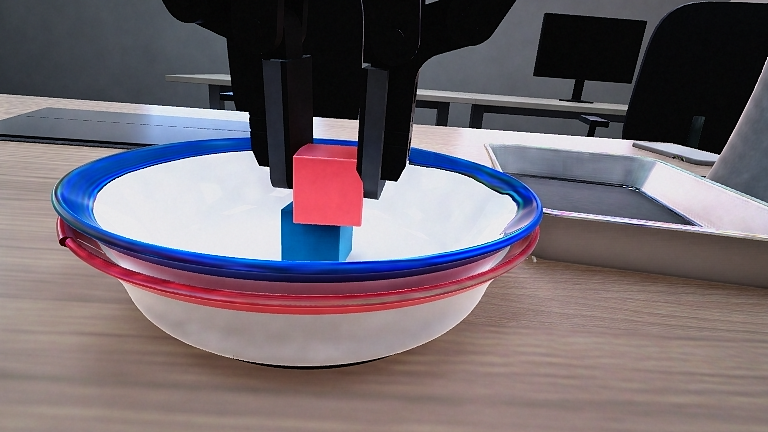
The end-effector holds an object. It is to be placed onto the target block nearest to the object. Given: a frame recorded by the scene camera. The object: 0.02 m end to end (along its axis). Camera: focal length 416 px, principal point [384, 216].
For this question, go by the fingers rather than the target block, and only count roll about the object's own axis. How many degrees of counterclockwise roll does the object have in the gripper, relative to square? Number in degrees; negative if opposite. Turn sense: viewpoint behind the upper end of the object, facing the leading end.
9
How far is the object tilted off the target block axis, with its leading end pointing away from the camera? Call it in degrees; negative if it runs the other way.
1
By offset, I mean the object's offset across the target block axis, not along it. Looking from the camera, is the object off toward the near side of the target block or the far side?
Near side
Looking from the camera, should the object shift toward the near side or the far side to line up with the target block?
Far side
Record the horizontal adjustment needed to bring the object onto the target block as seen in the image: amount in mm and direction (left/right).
3.7 mm left
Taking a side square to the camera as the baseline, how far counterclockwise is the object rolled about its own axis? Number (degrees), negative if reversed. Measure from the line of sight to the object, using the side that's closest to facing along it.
-5
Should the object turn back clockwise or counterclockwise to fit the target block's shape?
clockwise
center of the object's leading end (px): [330, 214]
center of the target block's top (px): [319, 203]
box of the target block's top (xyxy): [279, 192, 355, 216]
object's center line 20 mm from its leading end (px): [332, 152]
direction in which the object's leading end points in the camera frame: [-0.07, 0.94, 0.34]
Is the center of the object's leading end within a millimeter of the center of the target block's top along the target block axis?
yes
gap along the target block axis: 0.4 mm
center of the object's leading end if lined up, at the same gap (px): [319, 202]
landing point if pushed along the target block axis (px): [330, 215]
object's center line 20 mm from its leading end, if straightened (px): [332, 151]
